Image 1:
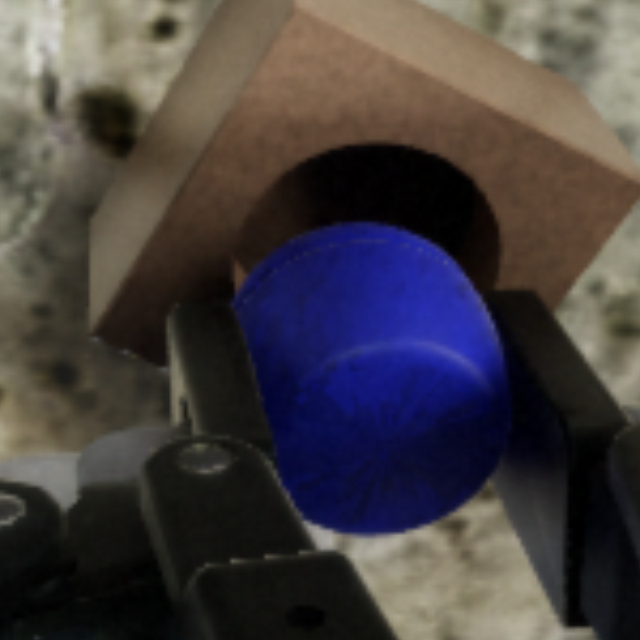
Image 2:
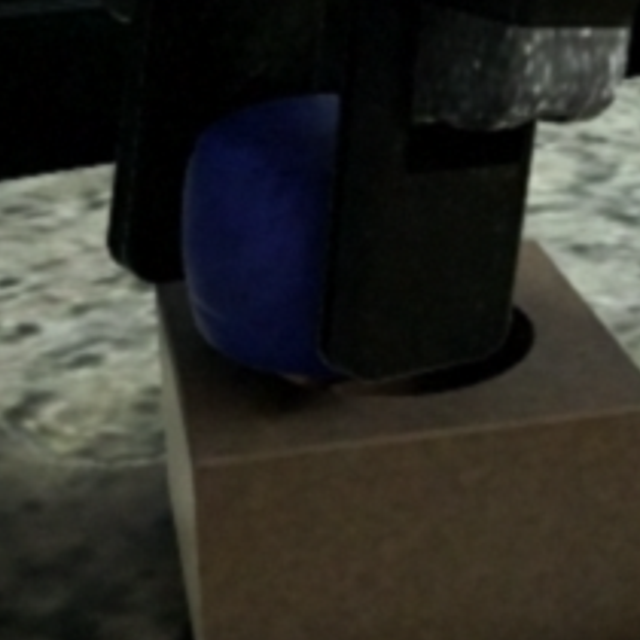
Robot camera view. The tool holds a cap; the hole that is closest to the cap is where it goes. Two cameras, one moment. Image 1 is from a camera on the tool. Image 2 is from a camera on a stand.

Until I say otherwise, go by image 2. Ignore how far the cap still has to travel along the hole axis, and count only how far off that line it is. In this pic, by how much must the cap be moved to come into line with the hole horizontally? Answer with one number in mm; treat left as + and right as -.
-6.7 mm
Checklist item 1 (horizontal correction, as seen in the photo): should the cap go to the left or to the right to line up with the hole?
Right
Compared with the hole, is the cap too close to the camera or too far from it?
Too close
